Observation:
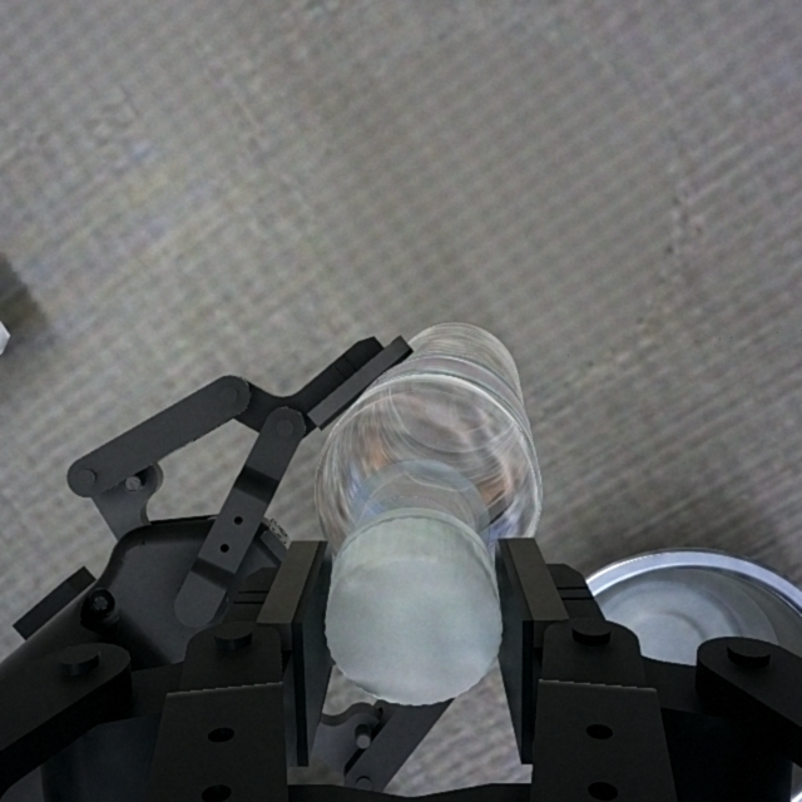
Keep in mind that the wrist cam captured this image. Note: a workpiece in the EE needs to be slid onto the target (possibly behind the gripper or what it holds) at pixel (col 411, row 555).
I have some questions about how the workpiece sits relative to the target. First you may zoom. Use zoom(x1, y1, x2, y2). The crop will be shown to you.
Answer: zoom(260, 430, 540, 710)
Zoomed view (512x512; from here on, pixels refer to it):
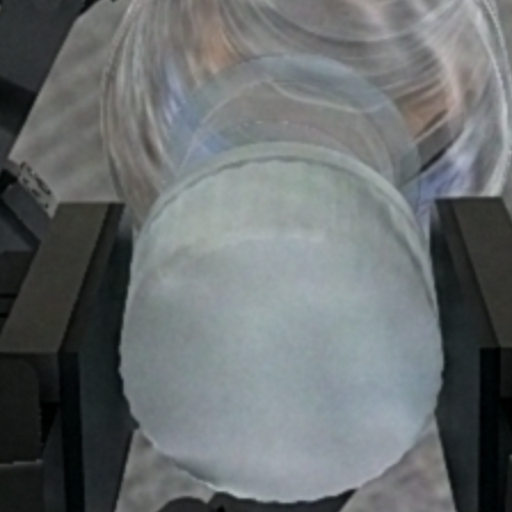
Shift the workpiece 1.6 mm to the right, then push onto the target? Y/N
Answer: No. That move goes the wrong way. Swing the workpiece's rear end 6° to the left and 7° toward the viewer, pivoting on its leading end. Move the workpiece 1.6 mm to the left. Then slide it straight on.
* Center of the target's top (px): (276, 229)
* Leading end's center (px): (281, 279)
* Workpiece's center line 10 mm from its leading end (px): (279, 334)
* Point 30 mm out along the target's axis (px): (248, 346)
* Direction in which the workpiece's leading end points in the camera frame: [0.03, -0.32, 0.95]
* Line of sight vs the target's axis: 21°
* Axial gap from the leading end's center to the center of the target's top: 14.2 mm
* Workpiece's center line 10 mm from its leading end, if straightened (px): (272, 320)
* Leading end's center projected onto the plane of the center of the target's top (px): (292, 229)
